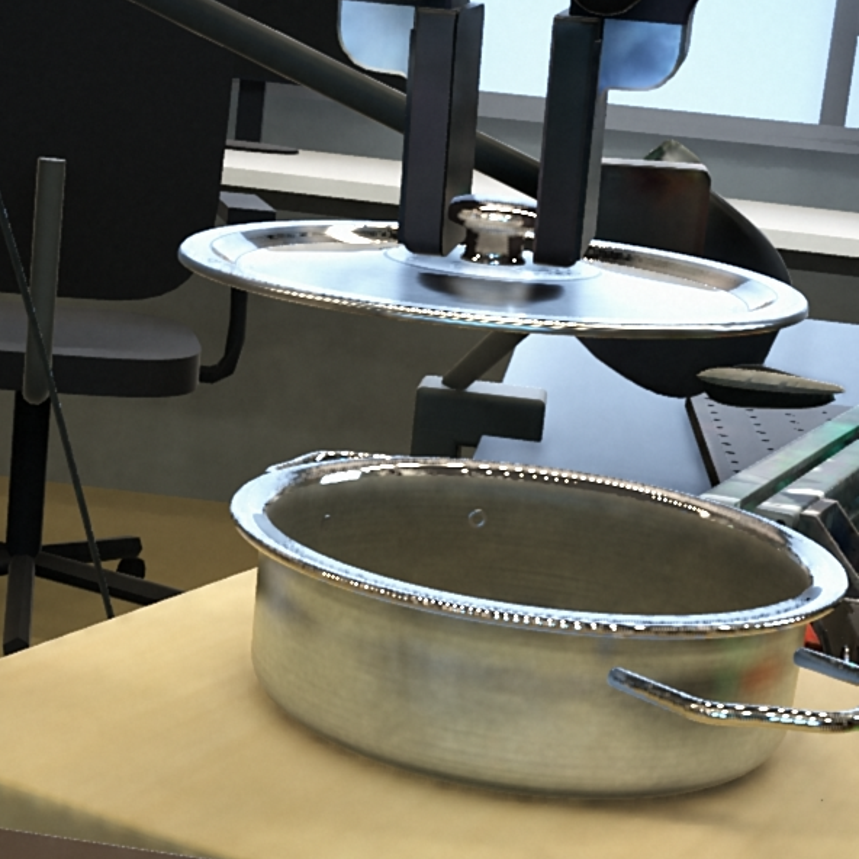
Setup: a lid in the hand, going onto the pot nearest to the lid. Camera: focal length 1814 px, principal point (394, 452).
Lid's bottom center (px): (490, 283)
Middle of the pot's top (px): (537, 528)
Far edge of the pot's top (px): (539, 464)
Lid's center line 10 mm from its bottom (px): (496, 220)
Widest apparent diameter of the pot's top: 621 px
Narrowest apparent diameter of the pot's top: 150 px
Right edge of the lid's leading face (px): (804, 314)
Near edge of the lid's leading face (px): (476, 338)
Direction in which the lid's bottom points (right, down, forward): [-0.08, 0.97, 0.24]
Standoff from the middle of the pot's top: 38.3 mm
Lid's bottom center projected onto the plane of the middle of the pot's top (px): (462, 517)

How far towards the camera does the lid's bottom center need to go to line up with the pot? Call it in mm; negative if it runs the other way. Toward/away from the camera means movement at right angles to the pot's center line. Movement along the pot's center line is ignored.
+0.8

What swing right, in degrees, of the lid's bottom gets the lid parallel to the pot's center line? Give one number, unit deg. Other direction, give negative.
-1

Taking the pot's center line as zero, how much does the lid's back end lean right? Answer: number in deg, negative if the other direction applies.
-1

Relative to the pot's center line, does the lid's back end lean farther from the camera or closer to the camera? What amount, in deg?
Closer, 2°

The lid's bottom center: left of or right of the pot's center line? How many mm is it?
Left, 12.1 mm
